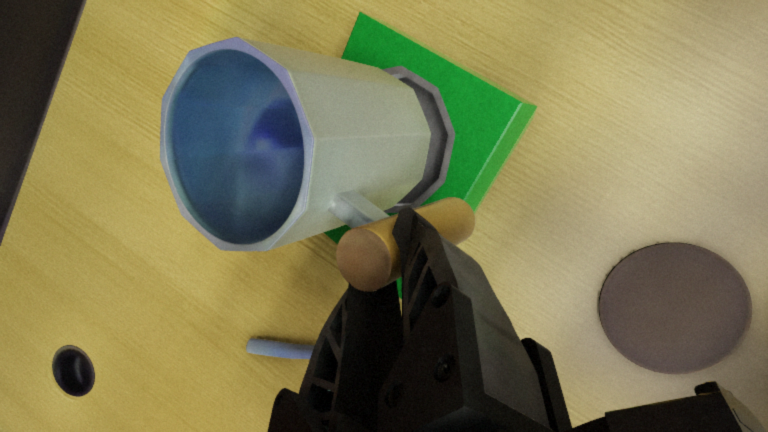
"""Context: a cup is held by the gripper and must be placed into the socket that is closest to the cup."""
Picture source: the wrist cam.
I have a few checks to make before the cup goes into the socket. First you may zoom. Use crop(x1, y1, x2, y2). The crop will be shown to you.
crop(100, 0, 510, 410)
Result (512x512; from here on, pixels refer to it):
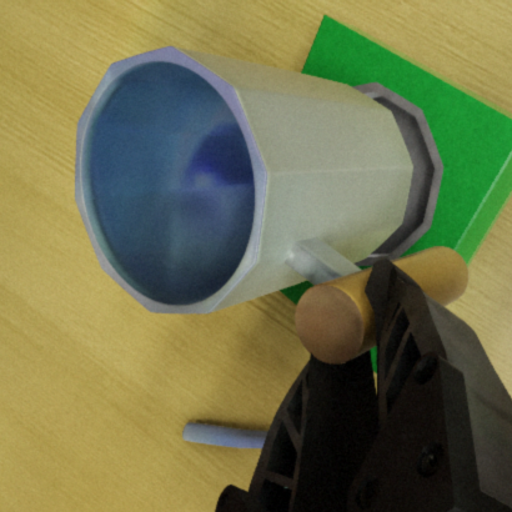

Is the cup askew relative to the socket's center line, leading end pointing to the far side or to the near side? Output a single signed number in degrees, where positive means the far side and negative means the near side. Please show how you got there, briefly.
Leading end at [332, 176]
50 mm back along its center line: [265, 180]
If it were straight, that would be at [259, 176]
The difference has a component of 6.3 px to the near side
At about 1.94 px/mm, that's 6.3 / 1.94 = 3.2 mm
Its rear end leans asin(3.2 / 50) = 4° that way, so its leading end points to the far side
=> +4

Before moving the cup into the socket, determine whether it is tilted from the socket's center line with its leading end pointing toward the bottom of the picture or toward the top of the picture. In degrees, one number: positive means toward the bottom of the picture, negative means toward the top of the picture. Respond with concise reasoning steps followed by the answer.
Leading end at [332, 176]
50 mm back along its center line: [265, 180]
If it were straight, that would be at [259, 176]
The difference has a component of 4.6 px toward the bottom of the picture
At about 2.61 px/mm, that's 4.6 / 2.61 = 1.8 mm
Its rear end leans asin(1.8 / 50) = 2° that way, so its leading end points toward the top of the picture
=> -2

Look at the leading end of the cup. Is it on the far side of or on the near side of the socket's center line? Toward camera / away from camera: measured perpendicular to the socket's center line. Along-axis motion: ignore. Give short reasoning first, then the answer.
Leading end at [332, 176], socket at [358, 177]
Gap along the axis ≈ 39.5 mm
Pushed straight in, it lands at [376, 176]
Its miss has a component of 18.2 px to the near side
Scale that way ≈ 1.63 px/mm
Offset = 18.2 / 1.63 = 11.2 mm
=> near side

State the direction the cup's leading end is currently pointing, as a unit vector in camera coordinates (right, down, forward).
[0.49, -0.17, 0.86]
